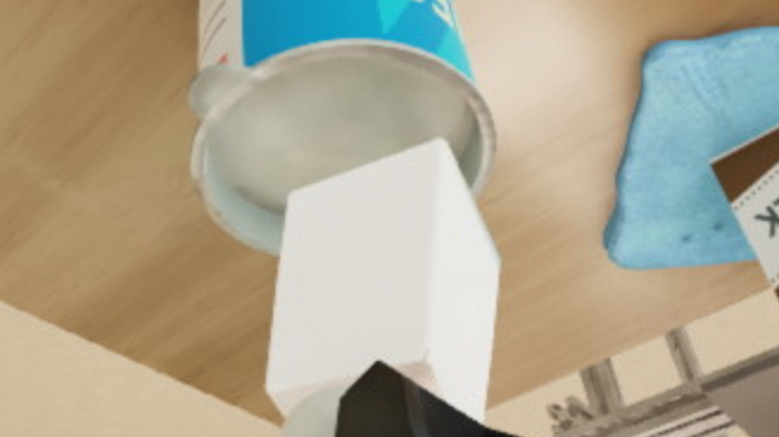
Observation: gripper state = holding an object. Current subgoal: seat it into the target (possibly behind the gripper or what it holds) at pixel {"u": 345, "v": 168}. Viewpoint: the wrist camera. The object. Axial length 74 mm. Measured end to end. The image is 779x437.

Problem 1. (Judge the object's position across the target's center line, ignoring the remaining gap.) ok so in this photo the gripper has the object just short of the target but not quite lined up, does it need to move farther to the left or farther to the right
farther to the left

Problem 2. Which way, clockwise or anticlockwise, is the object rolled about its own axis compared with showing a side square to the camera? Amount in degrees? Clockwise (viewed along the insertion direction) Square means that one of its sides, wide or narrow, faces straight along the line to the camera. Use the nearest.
Anticlockwise, 26°

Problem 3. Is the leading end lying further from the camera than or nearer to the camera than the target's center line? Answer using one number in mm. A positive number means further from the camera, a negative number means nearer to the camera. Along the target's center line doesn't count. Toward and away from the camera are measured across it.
+3.6

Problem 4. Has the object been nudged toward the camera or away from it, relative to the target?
Away from it

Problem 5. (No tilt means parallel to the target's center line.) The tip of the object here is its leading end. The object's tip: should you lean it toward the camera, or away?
toward

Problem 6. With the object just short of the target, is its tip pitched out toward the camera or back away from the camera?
Back away from the camera

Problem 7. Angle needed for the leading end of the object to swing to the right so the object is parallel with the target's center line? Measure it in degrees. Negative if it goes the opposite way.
-9

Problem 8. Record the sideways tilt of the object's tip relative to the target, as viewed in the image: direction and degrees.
Right, 9°
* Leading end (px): x=391, y=226
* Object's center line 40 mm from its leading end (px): x=380, y=354
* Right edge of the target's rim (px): x=484, y=147
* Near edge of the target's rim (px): x=326, y=57

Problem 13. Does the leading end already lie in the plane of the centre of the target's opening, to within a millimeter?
No
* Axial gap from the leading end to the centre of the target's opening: 15.2 mm
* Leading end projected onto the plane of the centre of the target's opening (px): x=383, y=174
